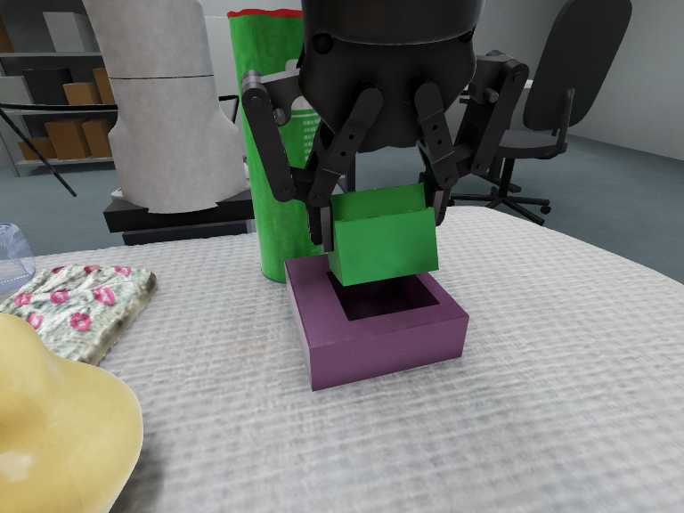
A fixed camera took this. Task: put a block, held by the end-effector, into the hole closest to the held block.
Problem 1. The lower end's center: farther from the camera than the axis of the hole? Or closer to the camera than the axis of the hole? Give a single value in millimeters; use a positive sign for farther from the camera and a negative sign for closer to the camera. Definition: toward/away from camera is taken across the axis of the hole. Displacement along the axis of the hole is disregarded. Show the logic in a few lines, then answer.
Lower end at (379, 269), hole at (379, 286)
Gap along the axis ≈ 14.4 mm
Pushed straight in, it lands at (378, 286)
Its miss has a component of 0.1 px farther from the camera
Scale that way ≈ 0.8 px/mm
Offset = 0.1 / 0.8 = 0.1 mm
So: 0.1
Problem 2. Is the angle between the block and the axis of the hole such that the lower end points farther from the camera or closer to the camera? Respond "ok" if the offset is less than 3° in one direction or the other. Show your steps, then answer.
If it were straight, the block would be seen about 59° from end-on
It's seen about 77° from end-on
Its top leans 77 - 59 = 18° farther from the camera, so its lower end points closer to the camera
So: Closer
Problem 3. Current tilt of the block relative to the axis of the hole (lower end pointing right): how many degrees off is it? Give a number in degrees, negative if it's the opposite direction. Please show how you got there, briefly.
Lower end at (379, 269)
50 mm back along its center line: (370, 195)
If it were straight, that would be at (382, 199)
The difference has a component of 12.4 px left
At about 1.58 px/mm, that's 12.4 / 1.58 = 7.8 mm
Its top leans asin(7.8 / 50) = 9° that way, so its lower end points right
So: 9
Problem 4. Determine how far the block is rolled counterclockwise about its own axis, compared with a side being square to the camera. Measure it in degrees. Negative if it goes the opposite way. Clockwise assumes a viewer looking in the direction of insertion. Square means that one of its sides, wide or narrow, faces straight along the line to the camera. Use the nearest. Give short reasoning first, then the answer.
Across its lower end, its midline runs from (335, 276) to (421, 262)
Square to the camera, that would run from (335, 274) to (424, 264)
So it's rolled about 14° counterclockwise
So: 14
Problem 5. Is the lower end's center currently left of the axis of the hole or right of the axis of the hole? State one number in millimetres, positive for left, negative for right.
0.6
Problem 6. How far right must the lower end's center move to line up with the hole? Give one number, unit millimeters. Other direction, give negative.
0.6
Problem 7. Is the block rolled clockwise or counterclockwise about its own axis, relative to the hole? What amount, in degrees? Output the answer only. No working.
Clockwise, 5°
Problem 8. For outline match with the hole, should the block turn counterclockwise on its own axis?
Yes
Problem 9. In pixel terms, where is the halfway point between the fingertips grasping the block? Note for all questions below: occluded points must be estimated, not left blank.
(375, 233)
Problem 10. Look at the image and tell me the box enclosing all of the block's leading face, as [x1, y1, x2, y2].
[329, 255, 439, 286]
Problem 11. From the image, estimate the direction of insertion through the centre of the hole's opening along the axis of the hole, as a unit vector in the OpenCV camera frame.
[0.01, 0.87, 0.49]
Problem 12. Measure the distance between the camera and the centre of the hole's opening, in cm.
25.3 cm
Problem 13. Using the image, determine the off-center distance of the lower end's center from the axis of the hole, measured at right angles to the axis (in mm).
0.6 mm
